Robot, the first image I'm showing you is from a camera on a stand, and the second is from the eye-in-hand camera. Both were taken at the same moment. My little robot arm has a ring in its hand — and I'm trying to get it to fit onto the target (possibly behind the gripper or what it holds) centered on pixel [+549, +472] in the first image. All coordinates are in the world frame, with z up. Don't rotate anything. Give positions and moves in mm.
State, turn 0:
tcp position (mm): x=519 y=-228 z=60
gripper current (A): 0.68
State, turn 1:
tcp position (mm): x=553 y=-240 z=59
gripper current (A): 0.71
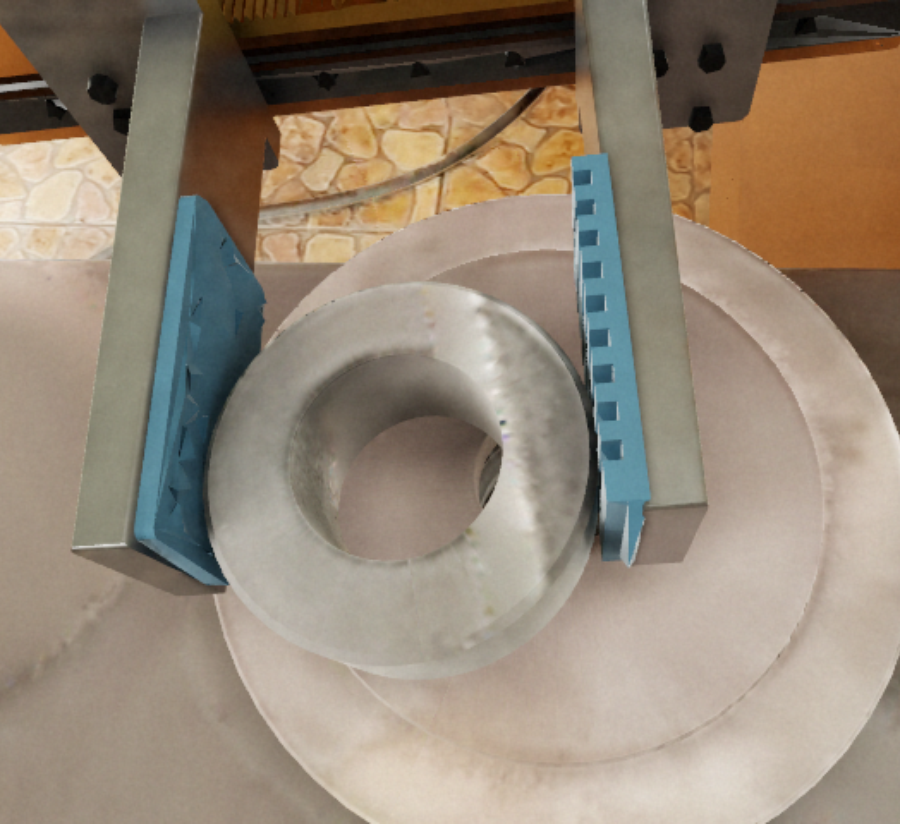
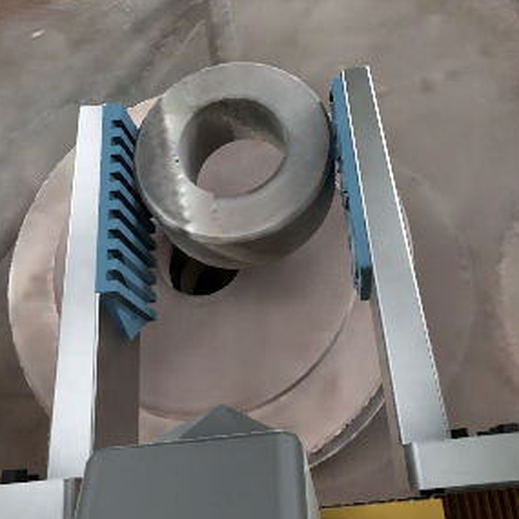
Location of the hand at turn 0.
x=519 y=-228 z=60

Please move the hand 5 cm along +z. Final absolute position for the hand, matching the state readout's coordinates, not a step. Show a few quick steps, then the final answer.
Now at x=553 y=-240 z=59
Move by x=0 y=0 z=50
x: 553 + 0 = 553
y: -240 + 0 = -240
z: 59 + 50 = 109
=> x=553 y=-240 z=109

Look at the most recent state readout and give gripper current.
0.71 A
